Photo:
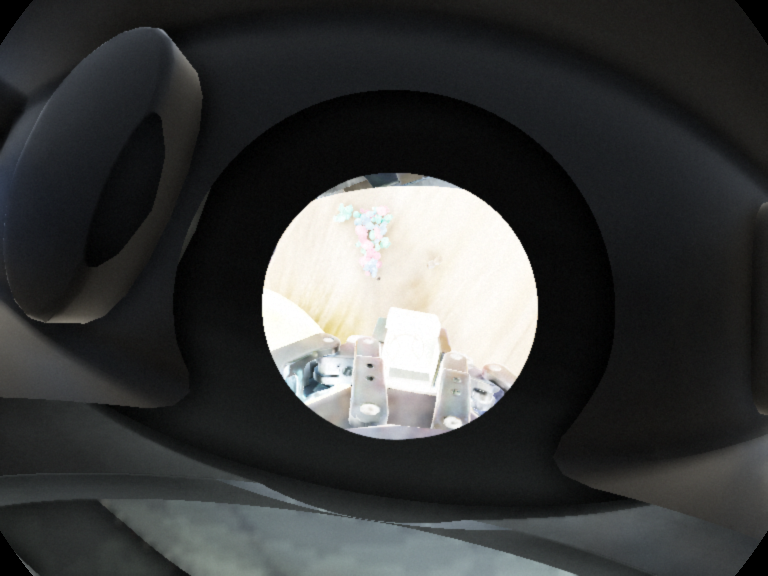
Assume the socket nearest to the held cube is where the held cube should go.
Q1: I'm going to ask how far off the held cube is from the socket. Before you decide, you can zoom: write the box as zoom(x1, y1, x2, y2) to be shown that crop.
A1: zoom(320, 280, 460, 420)
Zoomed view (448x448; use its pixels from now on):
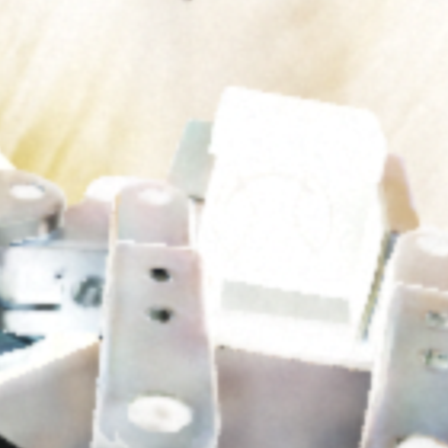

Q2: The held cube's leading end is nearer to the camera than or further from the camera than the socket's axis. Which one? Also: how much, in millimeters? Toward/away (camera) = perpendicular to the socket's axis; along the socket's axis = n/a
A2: 6.7 mm nearer

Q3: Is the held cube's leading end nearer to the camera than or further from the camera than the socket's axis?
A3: Nearer

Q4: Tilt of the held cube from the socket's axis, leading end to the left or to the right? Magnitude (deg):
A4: 5° left

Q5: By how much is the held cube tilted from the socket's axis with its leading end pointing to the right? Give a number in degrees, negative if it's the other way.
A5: -5

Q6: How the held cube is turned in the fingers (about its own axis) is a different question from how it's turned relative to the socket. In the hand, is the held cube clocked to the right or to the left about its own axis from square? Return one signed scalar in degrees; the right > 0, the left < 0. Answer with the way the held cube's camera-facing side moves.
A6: -1

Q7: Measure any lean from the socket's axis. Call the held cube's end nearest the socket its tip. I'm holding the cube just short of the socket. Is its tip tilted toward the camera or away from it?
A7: Away from the camera.

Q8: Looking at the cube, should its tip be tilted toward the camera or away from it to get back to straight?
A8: toward

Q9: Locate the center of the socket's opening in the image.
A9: (293, 290)

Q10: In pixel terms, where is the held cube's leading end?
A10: (273, 261)

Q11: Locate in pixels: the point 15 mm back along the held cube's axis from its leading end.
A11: (287, 188)

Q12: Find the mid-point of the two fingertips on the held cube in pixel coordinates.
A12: (285, 185)

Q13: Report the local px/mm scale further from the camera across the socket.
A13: 1.5

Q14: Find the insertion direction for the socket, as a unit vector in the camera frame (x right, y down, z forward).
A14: [-0.09, 0.99, 0.06]

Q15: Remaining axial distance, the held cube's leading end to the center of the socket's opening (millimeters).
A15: 7.8 mm

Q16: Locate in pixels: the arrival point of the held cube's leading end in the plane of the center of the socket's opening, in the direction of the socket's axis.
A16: (268, 299)

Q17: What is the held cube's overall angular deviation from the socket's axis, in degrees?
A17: 6
